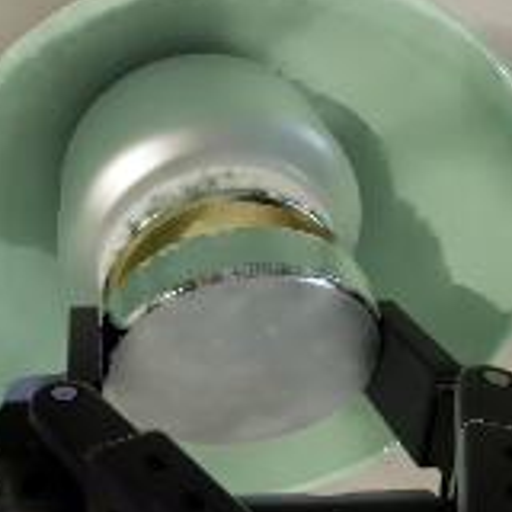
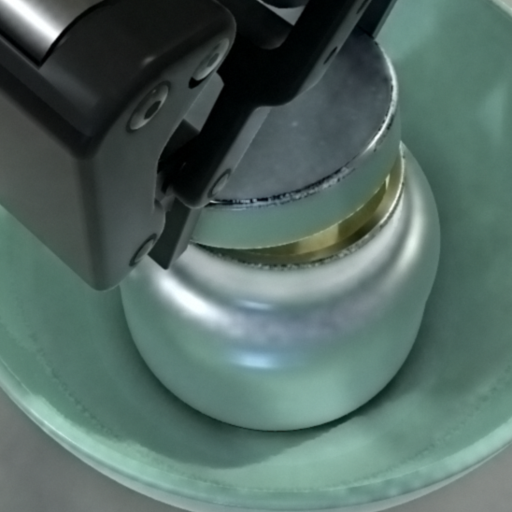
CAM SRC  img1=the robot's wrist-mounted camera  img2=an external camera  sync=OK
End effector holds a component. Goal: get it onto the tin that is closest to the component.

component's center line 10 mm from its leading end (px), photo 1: [241, 360]
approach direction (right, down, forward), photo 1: [-0.06, -0.58, 0.81]
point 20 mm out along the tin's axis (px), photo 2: [279, 97]
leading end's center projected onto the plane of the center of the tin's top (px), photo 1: [229, 312]
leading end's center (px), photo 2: [257, 132]
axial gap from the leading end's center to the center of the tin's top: 6 mm

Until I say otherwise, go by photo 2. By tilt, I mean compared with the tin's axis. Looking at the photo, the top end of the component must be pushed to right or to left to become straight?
right

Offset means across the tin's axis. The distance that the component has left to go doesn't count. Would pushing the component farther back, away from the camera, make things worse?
Yes
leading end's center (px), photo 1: [234, 326]
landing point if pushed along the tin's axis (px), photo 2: [256, 147]
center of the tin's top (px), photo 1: [225, 297]
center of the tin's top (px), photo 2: [277, 153]
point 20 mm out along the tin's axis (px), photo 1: [241, 352]
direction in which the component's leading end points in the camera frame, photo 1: [-0.05, -0.72, 0.70]

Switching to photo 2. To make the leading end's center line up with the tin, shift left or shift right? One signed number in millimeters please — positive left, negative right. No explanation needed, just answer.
-5

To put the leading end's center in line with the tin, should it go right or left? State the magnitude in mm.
5 mm right

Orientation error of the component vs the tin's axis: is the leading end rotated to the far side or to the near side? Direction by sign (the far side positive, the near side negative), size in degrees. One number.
-6

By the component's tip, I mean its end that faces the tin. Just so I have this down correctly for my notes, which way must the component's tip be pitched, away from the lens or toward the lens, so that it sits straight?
Away

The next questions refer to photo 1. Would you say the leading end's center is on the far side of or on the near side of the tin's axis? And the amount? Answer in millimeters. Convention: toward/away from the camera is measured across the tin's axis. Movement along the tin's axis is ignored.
5 mm to the far side
